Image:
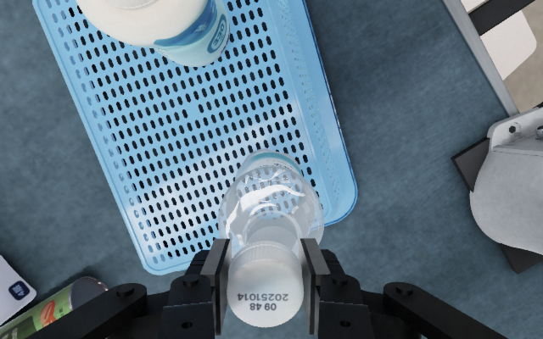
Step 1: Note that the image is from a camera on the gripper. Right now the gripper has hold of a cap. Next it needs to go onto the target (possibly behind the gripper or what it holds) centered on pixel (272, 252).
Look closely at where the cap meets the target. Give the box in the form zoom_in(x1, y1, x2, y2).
zoom_in(210, 190, 350, 330)
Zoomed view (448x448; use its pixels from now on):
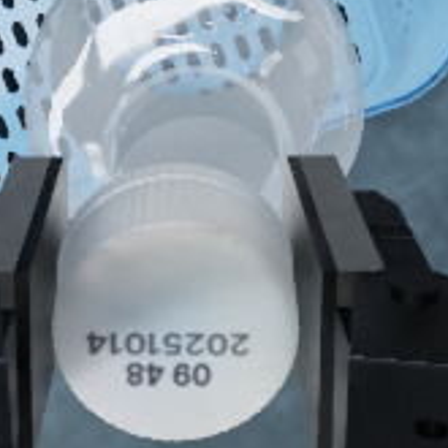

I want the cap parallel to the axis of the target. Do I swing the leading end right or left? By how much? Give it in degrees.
0°

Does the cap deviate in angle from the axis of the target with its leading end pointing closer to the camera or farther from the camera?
closer

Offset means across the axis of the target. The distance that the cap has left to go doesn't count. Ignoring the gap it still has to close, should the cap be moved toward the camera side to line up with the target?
Yes

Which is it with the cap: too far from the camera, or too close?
Too far from the camera, 3.2 mm.
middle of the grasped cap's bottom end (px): [176, 270]
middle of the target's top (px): [199, 200]
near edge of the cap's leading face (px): [173, 161]
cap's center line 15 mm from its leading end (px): [175, 339]
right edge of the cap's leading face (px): [294, 268]
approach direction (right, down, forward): [-0.02, -0.18, 0.98]
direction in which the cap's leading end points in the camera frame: [-0.01, -0.24, 0.97]
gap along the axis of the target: 14.6 mm
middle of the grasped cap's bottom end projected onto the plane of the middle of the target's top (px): [176, 222]
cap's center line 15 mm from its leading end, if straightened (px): [176, 331]
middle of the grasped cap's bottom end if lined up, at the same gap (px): [201, 246]
